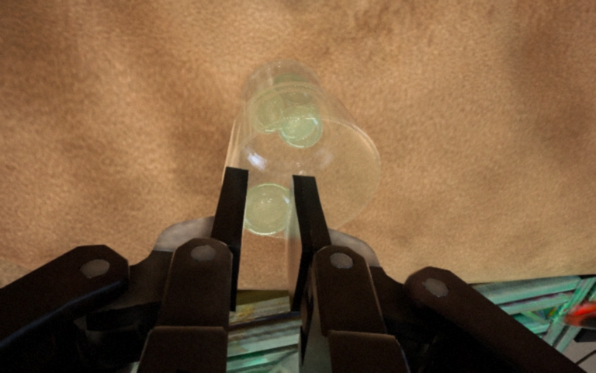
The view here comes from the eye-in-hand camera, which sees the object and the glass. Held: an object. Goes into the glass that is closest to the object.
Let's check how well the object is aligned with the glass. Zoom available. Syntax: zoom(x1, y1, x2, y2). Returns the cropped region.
zoom(50, 10, 390, 350)
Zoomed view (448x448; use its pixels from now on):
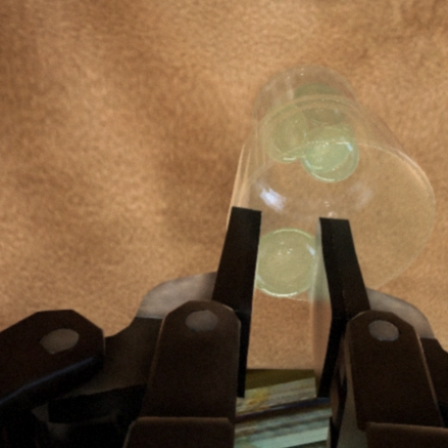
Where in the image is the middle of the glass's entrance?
(333, 230)
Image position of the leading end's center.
(285, 255)
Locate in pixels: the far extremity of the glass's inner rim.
(342, 296)
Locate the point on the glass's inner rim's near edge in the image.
(322, 146)
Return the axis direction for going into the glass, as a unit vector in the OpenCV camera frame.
[-0.14, -0.65, 0.75]
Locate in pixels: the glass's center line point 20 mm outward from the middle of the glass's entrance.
(347, 290)
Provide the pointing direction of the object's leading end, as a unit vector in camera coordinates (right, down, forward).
[-0.12, -0.50, 0.86]
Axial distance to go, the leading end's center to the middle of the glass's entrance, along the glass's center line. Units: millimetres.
3.0 mm
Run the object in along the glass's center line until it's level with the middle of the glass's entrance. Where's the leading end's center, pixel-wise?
(284, 247)
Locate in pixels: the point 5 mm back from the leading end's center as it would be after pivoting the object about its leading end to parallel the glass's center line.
(286, 270)
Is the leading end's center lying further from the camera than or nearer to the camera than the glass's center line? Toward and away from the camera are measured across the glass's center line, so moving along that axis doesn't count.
further
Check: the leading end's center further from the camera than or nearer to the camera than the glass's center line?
further
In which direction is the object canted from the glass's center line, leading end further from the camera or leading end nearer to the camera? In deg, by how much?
11° further
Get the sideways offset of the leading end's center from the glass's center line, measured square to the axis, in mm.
13.0
